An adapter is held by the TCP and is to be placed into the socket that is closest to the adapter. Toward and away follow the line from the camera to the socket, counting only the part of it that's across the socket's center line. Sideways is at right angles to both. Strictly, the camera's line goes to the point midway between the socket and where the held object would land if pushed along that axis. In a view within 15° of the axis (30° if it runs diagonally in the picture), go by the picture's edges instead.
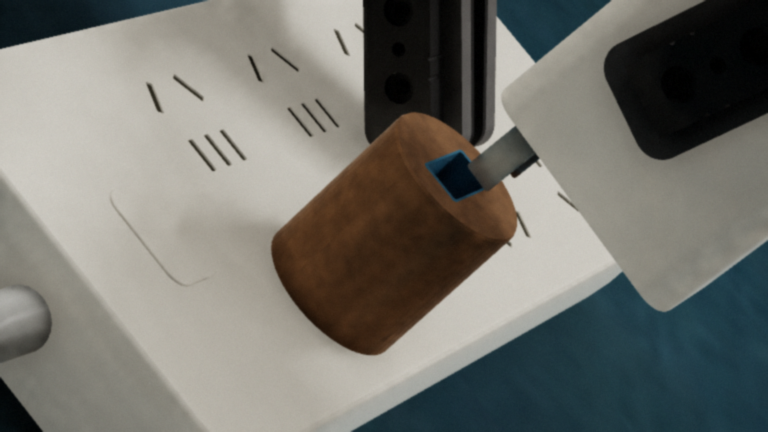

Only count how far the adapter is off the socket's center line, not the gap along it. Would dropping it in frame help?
No
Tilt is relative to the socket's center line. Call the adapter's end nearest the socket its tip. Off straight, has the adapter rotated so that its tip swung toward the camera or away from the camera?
Away from the camera
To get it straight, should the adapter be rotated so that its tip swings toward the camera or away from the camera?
Toward the camera
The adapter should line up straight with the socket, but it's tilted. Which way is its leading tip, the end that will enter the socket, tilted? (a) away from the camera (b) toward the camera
a
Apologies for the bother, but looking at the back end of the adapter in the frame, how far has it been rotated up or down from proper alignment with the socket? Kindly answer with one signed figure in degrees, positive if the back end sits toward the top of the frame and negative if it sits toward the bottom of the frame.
-3.0°
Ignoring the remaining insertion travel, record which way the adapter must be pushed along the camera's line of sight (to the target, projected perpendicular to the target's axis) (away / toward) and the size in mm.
Toward, 2 mm
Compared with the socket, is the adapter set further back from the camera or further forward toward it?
Further back
